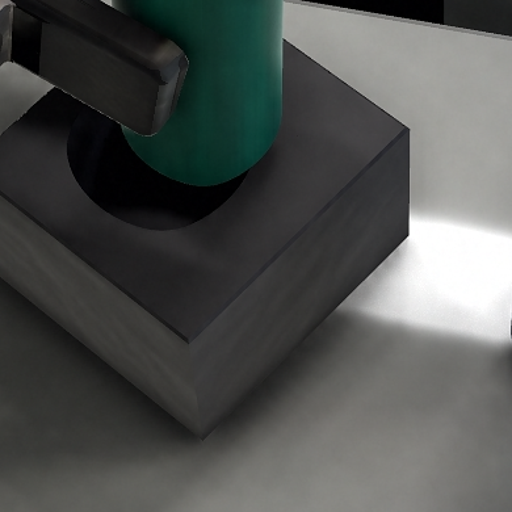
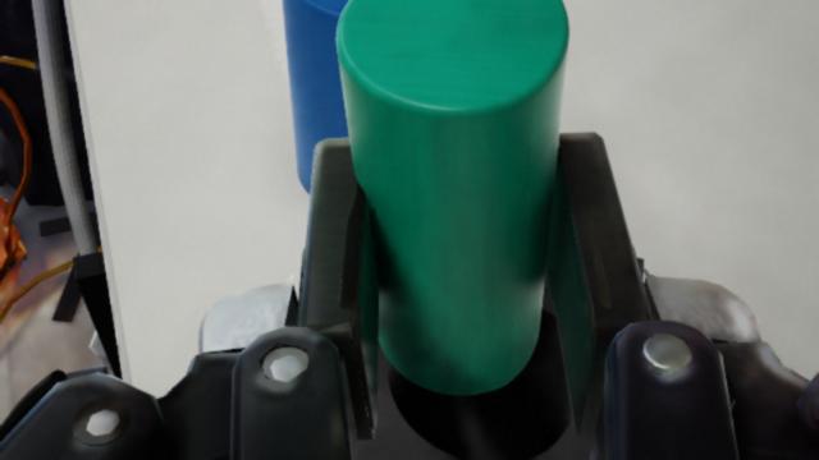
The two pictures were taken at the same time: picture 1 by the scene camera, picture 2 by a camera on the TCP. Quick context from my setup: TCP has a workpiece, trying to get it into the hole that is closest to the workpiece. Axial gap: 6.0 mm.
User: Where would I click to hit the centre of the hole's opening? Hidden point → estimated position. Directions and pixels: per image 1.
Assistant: (162, 147)

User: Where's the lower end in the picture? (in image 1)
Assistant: (201, 121)

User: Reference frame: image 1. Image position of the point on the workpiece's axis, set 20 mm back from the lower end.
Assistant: (199, 49)

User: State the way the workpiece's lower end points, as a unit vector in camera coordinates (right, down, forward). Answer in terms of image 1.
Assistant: [0.02, 0.55, 0.83]

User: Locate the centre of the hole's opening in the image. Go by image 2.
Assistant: (486, 371)

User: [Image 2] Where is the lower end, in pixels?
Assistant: (459, 323)

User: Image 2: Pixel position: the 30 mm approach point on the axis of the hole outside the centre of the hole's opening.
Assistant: (505, 265)

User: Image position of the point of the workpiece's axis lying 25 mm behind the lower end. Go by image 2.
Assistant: (457, 229)

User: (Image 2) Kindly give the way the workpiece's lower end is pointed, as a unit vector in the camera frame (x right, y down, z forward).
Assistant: [0.05, 0.63, 0.78]

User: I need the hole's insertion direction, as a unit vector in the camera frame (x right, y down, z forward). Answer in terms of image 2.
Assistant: [-0.03, 0.62, 0.78]

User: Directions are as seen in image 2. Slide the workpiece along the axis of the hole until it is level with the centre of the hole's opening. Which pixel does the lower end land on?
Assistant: (456, 342)

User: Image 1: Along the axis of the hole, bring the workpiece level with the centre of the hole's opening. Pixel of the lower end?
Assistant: (203, 141)

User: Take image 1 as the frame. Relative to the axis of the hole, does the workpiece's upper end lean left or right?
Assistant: right

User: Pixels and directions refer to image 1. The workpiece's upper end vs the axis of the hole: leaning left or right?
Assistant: right

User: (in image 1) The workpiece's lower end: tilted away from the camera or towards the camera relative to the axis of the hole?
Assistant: towards

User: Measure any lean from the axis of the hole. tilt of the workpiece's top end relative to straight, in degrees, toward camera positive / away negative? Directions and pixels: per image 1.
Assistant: -3°

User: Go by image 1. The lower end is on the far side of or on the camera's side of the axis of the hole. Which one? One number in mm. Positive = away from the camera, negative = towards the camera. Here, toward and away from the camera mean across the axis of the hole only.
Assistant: 0.3

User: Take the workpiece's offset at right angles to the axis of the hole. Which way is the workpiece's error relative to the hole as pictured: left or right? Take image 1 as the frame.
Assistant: Right

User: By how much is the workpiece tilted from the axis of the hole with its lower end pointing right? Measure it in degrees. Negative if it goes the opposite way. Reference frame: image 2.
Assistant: 5
